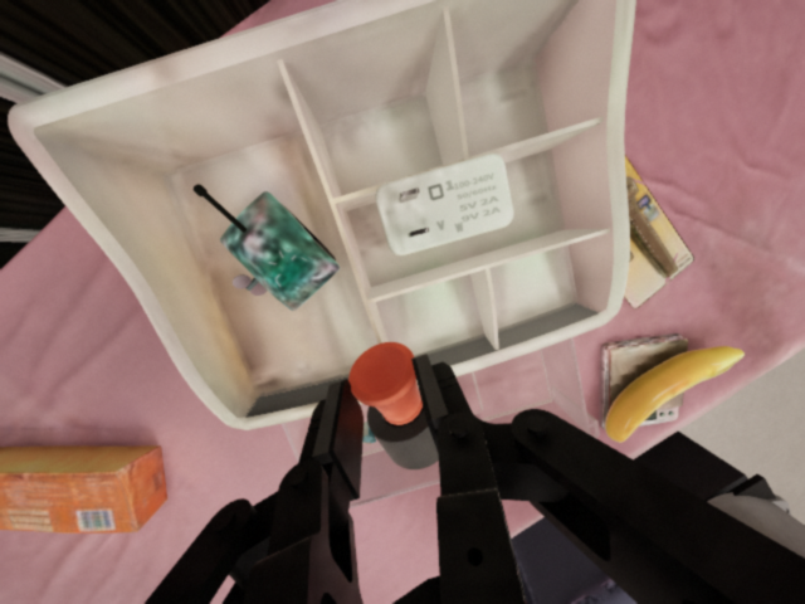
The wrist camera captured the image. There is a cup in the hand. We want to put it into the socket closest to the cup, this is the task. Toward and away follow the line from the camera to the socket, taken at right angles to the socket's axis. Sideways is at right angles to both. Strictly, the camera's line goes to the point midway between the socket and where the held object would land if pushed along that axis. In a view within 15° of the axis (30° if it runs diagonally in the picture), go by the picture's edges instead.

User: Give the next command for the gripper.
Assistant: Tilt the cup's back end 7° away from the viewer, pivoting on its leading end. Move the cup 16.9 mm away from the viewer. Then push it straight in.
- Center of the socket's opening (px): (402,404)
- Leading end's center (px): (402,404)
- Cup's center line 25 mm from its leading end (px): (384,374)
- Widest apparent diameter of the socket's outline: 49 px
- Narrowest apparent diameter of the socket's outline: 37 px
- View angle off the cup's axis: 35°
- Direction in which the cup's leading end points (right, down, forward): [0.31, 0.72, 0.62]
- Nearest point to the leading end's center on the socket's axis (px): (390,382)
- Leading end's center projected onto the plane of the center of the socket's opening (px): (415,426)
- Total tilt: 7°
